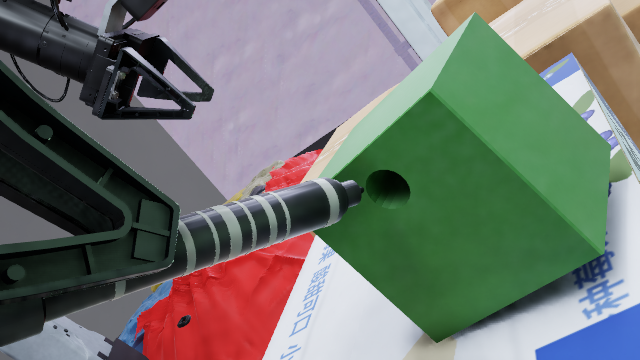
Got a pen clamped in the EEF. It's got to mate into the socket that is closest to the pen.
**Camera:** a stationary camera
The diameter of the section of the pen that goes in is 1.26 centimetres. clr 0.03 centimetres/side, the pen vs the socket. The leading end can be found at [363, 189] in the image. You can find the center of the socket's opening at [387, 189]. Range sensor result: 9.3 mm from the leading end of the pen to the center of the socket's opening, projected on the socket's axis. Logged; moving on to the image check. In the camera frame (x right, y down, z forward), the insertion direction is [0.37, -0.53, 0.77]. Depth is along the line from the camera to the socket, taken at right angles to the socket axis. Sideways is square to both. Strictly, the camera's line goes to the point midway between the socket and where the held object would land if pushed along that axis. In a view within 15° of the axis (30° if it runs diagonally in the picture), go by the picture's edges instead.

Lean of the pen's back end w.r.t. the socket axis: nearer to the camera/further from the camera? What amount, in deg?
1° nearer
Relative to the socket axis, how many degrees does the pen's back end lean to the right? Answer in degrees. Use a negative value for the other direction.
-29
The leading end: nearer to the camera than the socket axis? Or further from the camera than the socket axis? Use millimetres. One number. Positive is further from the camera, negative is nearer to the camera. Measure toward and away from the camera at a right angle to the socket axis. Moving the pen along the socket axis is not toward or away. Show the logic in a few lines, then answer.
Leading end at [363, 189], socket at [387, 189]
Gap along the axis ≈ 9.3 mm
Pushed straight in, it lands at [373, 171]
Its miss has a component of 8.5 px nearer to the camera
Scale that way ≈ 2.8 px/mm
Offset = 8.5 / 2.8 = 3.0 mm
Answer: -3.0
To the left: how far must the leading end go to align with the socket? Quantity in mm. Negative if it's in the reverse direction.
-6.0
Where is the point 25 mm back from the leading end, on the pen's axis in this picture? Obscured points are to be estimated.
[293, 211]
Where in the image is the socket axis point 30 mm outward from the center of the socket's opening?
[352, 253]
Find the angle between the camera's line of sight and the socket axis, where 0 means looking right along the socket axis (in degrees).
38
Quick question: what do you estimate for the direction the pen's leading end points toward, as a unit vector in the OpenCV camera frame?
[0.74, -0.21, 0.64]
